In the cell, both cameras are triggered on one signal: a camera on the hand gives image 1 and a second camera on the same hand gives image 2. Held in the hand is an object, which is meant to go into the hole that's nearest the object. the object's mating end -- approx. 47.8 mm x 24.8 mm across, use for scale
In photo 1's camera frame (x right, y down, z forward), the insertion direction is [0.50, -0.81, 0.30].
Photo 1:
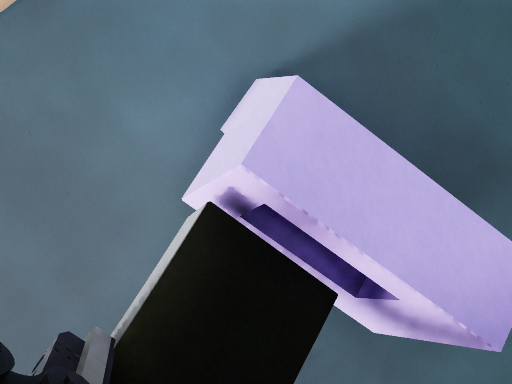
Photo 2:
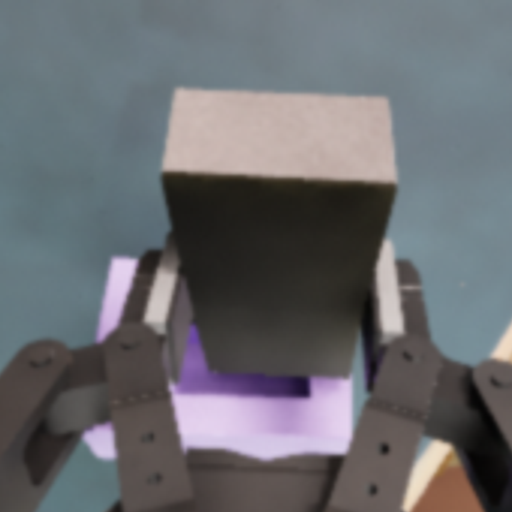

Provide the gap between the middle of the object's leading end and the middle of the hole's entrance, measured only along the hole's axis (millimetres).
8

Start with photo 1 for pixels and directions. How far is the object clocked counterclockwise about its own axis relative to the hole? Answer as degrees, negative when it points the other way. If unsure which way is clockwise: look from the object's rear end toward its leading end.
-1

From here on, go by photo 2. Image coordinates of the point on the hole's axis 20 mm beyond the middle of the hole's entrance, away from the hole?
[236, 334]

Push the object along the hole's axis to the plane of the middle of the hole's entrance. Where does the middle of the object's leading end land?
[281, 351]

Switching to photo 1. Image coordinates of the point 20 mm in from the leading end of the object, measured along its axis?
[225, 308]

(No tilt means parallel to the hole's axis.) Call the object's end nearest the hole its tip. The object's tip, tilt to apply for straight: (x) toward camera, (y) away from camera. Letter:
x

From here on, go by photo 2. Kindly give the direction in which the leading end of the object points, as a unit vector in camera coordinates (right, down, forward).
[0.00, 0.49, 0.87]

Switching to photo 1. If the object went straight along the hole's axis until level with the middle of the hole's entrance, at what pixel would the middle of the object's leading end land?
[273, 229]

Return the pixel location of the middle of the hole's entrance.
[314, 255]

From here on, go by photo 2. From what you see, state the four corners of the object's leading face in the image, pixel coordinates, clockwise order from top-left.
[216, 305], [350, 312], [349, 379], [208, 372]

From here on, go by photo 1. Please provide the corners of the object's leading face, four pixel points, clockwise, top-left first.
[185, 212], [209, 199], [339, 294], [301, 296]

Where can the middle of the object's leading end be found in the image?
[259, 252]

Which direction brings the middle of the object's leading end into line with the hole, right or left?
Right

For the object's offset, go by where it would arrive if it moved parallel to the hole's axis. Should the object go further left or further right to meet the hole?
right

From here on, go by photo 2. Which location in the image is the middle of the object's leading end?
[281, 341]

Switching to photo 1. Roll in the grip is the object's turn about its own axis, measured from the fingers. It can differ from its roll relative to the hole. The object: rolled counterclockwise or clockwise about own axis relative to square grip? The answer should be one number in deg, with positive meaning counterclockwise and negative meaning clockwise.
-1

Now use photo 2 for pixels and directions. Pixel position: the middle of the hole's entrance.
[240, 359]

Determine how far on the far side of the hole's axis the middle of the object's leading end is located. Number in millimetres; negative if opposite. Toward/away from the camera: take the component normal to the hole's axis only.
2

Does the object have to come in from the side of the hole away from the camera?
Yes

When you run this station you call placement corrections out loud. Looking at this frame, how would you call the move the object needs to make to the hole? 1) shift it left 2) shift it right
1

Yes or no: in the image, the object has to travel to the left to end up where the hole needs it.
Yes
